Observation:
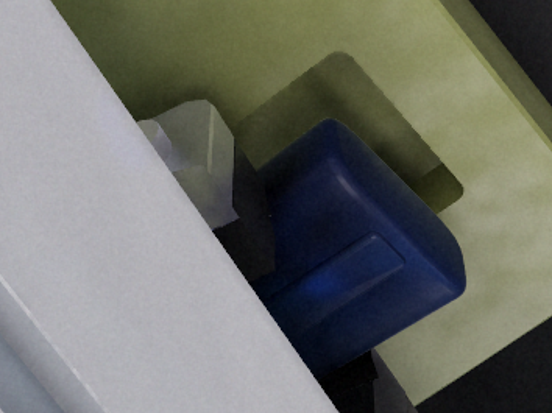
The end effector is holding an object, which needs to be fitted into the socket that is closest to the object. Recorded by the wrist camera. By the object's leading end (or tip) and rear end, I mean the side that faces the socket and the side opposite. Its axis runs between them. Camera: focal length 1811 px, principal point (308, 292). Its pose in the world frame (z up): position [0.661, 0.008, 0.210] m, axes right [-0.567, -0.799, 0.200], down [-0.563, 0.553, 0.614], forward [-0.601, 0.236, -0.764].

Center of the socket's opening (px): (270, 219)
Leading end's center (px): (279, 253)
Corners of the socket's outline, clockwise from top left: (65, 246), (341, 45), (468, 192), (207, 372)
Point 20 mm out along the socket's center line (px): (302, 319)
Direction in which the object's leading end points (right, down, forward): [0.03, -0.60, 0.80]
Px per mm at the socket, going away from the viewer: 6.4
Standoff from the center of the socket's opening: 7 mm
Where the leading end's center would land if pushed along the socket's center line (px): (268, 220)

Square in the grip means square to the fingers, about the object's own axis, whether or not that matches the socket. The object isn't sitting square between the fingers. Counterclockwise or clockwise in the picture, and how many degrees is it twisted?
Counterclockwise, 13°

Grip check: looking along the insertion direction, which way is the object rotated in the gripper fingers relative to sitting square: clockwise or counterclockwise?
Counterclockwise

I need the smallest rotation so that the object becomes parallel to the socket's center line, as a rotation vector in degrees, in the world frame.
[10, -9, 0]

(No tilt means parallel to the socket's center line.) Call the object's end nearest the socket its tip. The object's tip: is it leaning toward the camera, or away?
away

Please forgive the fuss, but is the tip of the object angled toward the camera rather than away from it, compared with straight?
No

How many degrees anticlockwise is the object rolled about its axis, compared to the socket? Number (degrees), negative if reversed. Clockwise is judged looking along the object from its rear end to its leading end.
6

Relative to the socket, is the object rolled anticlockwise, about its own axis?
Yes

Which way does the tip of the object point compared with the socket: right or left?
Right

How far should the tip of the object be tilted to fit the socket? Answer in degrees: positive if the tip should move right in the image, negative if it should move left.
-13°
